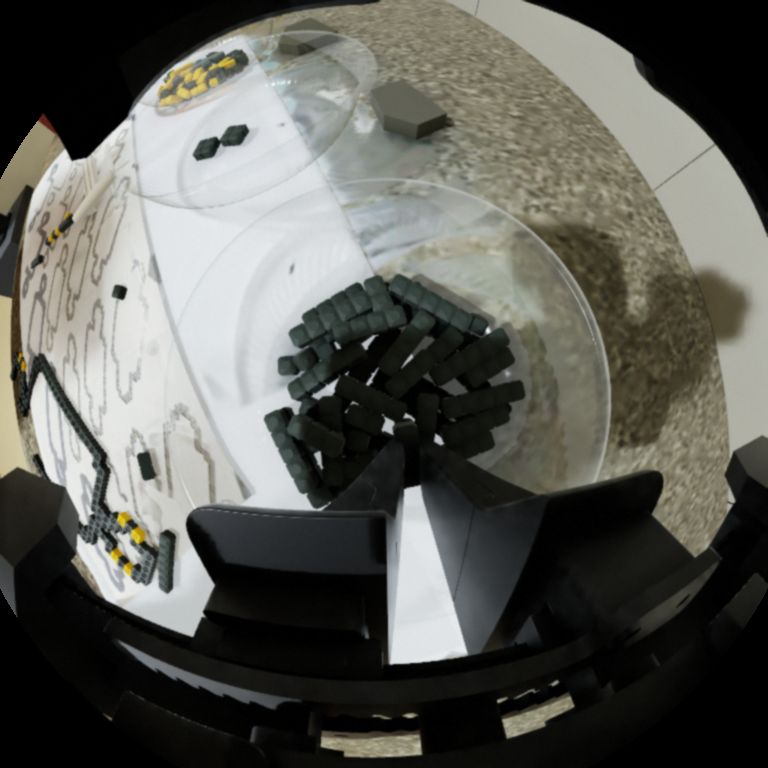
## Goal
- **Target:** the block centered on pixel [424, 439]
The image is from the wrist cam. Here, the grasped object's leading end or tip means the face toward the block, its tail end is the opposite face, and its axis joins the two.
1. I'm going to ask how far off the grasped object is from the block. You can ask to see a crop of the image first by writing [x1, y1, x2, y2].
[290, 350, 490, 550]
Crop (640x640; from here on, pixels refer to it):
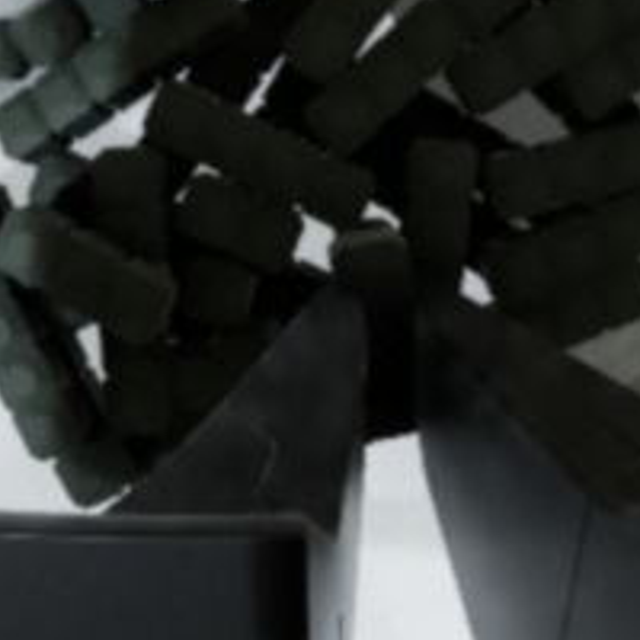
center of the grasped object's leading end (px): [379, 325]
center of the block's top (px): [430, 287]
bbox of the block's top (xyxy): [377, 136, 482, 431]
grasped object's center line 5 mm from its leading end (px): [383, 338]
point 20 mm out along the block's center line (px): [454, 319]
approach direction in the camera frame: [0.00, 0.02, 1.00]
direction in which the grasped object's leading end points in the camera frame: [-0.03, -0.09, 1.00]
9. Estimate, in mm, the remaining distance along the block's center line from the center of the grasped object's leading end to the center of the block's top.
Can't tell exactly from nearly end-on: probably 7 to 20 mm. A look from the side would settle it.
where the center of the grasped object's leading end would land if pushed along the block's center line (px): [372, 307]
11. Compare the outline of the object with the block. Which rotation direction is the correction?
Clockwise
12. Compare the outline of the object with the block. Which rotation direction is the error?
Counterclockwise
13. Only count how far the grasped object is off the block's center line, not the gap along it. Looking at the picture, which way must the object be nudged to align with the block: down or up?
Up
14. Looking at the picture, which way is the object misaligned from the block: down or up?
Down
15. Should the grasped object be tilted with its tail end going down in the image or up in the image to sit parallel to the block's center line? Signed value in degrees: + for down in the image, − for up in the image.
-6
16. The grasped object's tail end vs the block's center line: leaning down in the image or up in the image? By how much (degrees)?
6 degrees down
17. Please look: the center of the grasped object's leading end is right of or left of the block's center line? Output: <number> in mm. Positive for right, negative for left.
-7
